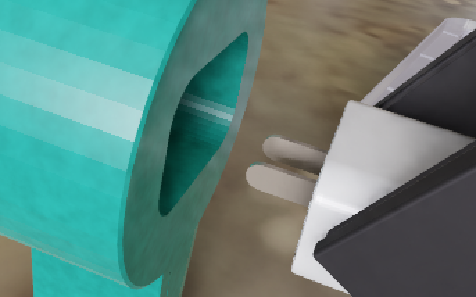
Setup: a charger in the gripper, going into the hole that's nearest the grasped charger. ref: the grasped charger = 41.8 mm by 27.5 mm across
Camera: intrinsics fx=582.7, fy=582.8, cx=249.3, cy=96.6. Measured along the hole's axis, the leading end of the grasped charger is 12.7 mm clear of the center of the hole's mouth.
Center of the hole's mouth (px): (208, 117)
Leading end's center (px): (255, 156)
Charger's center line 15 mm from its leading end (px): (318, 178)
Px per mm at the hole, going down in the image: 4.4
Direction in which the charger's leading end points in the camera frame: [-0.93, -0.30, 0.19]
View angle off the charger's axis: 81°
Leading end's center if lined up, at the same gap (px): (261, 135)
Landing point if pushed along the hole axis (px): (204, 138)
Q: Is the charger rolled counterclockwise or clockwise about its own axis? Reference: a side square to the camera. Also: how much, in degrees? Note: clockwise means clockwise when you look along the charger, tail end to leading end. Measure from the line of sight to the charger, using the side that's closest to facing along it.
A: 34° counterclockwise
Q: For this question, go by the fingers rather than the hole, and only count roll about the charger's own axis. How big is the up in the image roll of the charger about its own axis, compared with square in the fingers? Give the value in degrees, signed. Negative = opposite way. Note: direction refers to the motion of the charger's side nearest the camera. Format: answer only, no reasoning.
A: +1
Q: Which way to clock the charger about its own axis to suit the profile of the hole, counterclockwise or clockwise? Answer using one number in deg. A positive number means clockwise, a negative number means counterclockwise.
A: +2
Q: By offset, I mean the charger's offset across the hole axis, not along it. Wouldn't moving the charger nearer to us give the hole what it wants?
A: Yes
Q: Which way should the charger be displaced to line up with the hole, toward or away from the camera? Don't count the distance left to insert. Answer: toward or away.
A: toward
